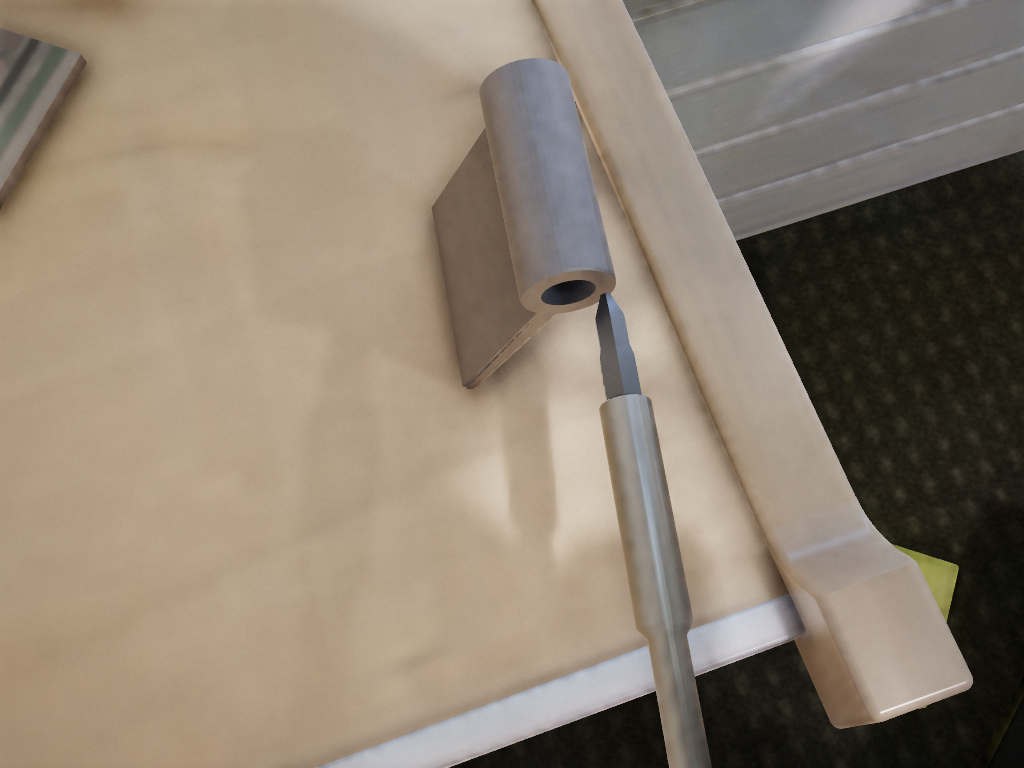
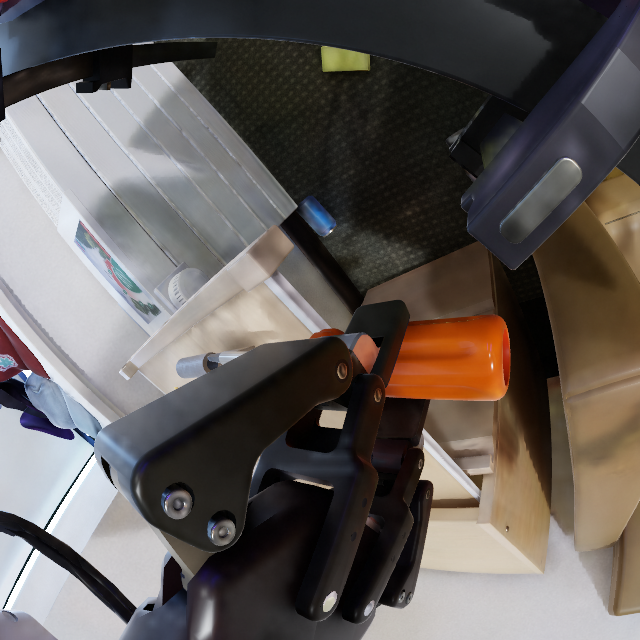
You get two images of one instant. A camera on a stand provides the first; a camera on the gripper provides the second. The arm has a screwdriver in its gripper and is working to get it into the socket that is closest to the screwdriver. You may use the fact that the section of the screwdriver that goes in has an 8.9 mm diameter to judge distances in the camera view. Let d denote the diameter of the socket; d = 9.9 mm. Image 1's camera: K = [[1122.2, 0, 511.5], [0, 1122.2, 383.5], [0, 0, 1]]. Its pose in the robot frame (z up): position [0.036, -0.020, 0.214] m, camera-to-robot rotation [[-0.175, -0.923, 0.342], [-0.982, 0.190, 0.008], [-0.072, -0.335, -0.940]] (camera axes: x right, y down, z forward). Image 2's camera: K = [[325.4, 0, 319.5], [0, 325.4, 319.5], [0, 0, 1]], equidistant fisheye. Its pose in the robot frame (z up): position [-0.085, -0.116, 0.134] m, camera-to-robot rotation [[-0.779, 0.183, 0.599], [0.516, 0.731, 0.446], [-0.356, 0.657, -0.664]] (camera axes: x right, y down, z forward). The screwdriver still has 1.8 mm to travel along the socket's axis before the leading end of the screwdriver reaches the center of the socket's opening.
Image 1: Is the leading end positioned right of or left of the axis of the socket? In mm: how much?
Right, 6.2 mm
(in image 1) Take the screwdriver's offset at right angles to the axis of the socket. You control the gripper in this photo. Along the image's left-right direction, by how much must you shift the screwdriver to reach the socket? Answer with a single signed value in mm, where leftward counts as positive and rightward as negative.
+6.2 mm
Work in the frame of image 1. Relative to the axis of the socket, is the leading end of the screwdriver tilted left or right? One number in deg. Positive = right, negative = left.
2
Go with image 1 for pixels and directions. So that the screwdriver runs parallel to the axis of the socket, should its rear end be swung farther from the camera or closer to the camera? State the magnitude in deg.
Farther, 6°
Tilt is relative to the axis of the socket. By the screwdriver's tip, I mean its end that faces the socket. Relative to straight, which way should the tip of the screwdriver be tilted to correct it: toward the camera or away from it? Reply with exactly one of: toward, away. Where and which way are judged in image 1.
toward
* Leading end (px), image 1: (605, 295)
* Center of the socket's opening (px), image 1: (568, 292)
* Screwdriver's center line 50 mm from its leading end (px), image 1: (654, 568)
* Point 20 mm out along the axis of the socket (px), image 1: (591, 397)
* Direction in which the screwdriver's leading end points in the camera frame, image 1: [-0.12, -0.89, 0.44]
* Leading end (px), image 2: (208, 357)
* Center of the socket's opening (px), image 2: (212, 364)
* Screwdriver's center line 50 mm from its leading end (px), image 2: (249, 359)
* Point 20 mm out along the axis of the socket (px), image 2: (228, 361)
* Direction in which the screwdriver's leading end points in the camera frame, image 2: [-0.76, 0.07, 0.64]
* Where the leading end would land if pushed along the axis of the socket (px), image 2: (207, 357)
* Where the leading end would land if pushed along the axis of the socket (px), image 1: (603, 286)
